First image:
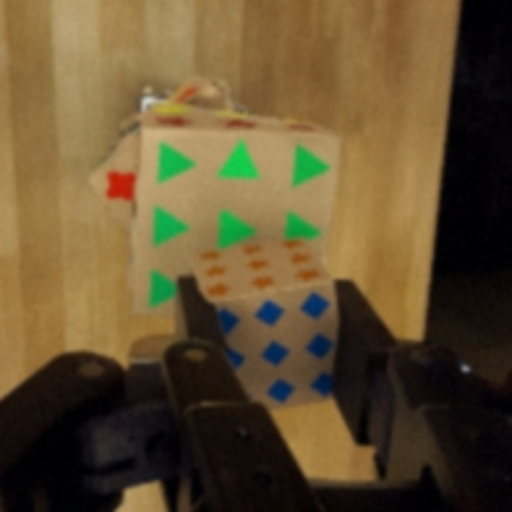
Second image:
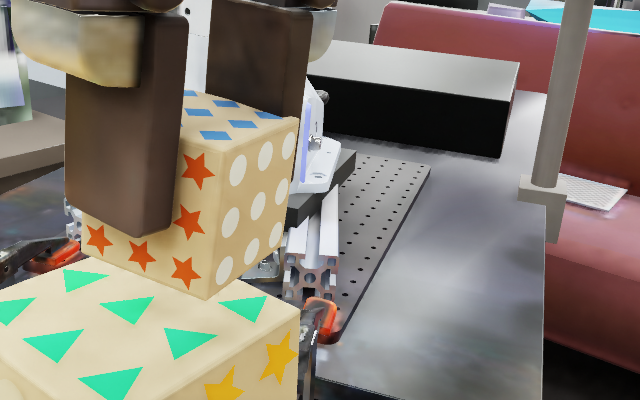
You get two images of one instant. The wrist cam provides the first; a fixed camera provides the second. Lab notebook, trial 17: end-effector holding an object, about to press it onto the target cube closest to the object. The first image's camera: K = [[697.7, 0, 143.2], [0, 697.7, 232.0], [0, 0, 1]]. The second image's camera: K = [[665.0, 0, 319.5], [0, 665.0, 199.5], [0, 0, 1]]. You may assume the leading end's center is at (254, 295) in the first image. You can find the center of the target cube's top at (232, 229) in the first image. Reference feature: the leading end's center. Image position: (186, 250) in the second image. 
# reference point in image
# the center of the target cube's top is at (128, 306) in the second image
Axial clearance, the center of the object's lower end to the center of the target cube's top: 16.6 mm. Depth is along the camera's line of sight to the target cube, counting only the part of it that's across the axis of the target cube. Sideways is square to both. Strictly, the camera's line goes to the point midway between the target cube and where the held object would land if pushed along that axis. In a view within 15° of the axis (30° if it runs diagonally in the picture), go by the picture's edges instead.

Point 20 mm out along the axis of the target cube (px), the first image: (240, 249)
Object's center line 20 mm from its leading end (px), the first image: (267, 331)
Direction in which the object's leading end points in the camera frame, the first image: [-0.01, -0.33, 0.94]
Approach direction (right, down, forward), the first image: [0.02, -0.26, 0.96]
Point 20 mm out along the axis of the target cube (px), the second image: (125, 224)
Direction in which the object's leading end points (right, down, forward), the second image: [-0.15, 0.92, 0.37]
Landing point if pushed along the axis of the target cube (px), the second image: (186, 319)
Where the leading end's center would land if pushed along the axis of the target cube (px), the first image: (246, 275)
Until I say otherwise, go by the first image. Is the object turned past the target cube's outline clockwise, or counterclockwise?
counterclockwise
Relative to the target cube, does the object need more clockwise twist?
Yes.
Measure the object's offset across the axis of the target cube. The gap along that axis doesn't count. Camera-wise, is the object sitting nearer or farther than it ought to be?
farther
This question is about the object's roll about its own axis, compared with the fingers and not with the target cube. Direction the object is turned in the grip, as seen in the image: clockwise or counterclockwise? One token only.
counterclockwise
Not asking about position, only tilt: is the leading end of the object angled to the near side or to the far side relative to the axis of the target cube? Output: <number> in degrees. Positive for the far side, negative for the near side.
-4
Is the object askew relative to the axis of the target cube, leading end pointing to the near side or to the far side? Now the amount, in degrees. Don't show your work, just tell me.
4° to the near side
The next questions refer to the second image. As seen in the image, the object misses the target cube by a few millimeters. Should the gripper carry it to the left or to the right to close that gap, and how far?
To the left, 12 mm
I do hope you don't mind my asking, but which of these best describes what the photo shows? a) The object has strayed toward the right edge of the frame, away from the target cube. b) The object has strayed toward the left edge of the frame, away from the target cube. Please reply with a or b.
a
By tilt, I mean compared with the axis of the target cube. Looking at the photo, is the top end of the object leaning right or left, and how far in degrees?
Right, 4°
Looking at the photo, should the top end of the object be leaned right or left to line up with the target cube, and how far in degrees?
Left, 4°
